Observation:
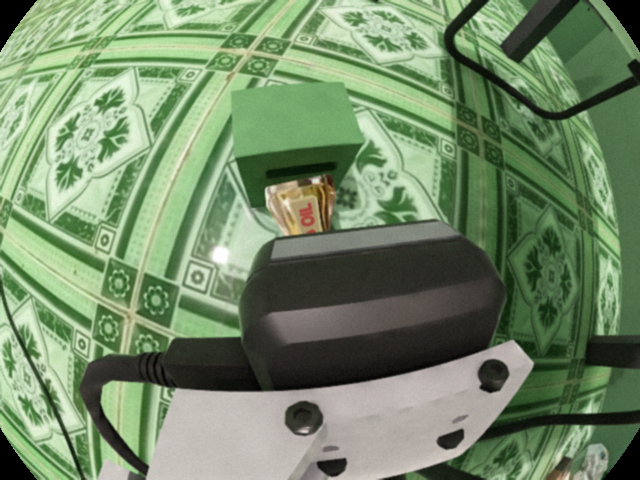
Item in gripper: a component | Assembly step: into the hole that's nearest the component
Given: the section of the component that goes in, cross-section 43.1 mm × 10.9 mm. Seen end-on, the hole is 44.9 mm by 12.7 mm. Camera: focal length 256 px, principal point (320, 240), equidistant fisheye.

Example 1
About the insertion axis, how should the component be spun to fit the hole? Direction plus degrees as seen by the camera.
CW 10°

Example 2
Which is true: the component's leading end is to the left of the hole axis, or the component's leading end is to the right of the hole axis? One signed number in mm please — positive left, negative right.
4

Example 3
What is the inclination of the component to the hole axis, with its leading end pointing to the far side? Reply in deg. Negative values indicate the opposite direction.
-4

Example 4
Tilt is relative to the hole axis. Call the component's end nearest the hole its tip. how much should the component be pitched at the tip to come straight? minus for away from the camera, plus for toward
-4°

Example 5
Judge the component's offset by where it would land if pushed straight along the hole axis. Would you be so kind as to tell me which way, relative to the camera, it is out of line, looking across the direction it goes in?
Away from the camera

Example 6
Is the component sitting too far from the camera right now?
Yes

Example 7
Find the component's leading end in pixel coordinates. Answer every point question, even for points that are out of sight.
(298, 181)

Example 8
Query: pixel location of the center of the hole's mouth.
(302, 169)

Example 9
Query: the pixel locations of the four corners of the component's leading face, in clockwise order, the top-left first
(263, 186), (331, 172), (331, 177), (267, 191)

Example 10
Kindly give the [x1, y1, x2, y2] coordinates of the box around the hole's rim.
[265, 161, 339, 179]

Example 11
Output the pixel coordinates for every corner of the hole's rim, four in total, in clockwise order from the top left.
(265, 170), (339, 161), (335, 170), (266, 179)

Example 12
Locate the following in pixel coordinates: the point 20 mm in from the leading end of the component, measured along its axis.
(304, 212)

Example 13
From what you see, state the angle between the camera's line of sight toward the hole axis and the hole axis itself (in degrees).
64

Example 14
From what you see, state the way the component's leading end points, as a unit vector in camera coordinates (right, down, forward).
[-0.21, -0.97, 0.09]

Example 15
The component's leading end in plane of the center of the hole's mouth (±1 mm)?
no

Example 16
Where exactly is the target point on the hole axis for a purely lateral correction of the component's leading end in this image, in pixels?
(303, 176)

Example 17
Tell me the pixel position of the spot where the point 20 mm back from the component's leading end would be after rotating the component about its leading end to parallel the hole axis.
(304, 211)

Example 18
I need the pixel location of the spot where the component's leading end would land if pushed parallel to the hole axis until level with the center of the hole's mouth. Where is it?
(297, 175)
